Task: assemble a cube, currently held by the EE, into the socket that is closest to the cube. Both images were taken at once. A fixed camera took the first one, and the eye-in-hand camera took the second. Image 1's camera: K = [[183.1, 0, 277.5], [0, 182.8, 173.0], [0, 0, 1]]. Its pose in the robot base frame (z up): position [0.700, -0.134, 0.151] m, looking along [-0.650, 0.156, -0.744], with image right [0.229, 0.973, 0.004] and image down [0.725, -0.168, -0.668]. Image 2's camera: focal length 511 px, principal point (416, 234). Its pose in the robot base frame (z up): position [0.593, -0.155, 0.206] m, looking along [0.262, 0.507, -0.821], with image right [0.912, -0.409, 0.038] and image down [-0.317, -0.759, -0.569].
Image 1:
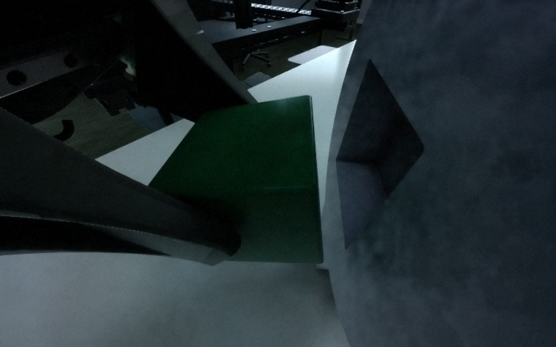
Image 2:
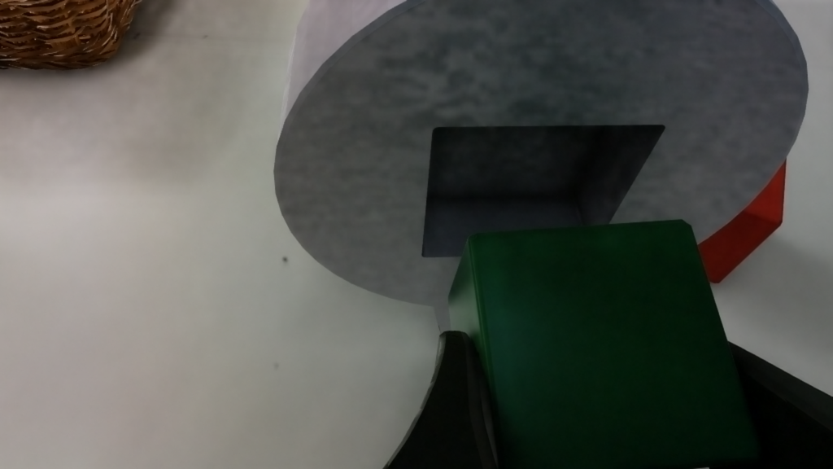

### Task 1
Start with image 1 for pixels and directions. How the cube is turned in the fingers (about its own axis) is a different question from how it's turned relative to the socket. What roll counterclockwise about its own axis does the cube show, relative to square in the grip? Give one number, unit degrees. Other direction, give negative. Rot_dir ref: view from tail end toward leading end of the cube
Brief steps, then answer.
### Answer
Across its leading end, its midline runs from (315, 142) to (321, 238)
Square in the fingers, that would run from (315, 141) to (321, 239)
So it's rolled about 1° counterclockwise
Final answer: 1

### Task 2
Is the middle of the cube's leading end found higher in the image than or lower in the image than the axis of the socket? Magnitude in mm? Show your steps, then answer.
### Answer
Leading end at (317, 179), socket at (357, 157)
Gap along the axis ≈ 13.5 mm
Pushed straight in, it lands at (352, 183)
Its miss has a component of 26.1 px down in the image
Scale that way ≈ 2.56 px/mm
Offset = 26.1 / 2.56 = 10.2 mm
Final answer: 10.2 mm lower

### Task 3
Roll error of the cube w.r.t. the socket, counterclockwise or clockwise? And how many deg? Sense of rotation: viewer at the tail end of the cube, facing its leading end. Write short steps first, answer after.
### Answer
Across its leading end, its midline runs from (315, 142) to (321, 238)
Matched to the socket, that would run from (315, 141) to (321, 239)
So it's rolled about 1° counterclockwise
Final answer: 1° counterclockwise

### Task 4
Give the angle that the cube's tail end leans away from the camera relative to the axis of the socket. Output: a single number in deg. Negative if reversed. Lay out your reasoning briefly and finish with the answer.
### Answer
If it were straight, the cube would be seen about 83° from end-on
It's seen about 90° from end-on
Its tail end leans 90 - 83 = 7° away from the camera, so its leading end points toward the camera
Final answer: 7

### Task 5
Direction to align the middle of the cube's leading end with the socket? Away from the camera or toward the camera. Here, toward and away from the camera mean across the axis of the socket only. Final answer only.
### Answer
Toward

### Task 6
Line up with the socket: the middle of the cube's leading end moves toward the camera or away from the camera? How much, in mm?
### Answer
2.2 mm toward

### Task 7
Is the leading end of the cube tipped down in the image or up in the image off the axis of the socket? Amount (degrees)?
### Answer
10° up

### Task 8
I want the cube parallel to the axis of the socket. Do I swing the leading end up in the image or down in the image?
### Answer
Down
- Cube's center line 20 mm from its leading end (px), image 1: (270, 182)
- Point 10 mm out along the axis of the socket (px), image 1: (330, 155)
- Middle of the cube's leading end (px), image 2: (549, 262)
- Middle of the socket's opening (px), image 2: (525, 201)
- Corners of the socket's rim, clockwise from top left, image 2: (432, 127), (667, 124), (591, 253), (421, 257)
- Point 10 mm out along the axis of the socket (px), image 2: (533, 232)
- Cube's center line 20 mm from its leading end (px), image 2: (564, 338)
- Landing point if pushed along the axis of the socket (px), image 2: (539, 220)
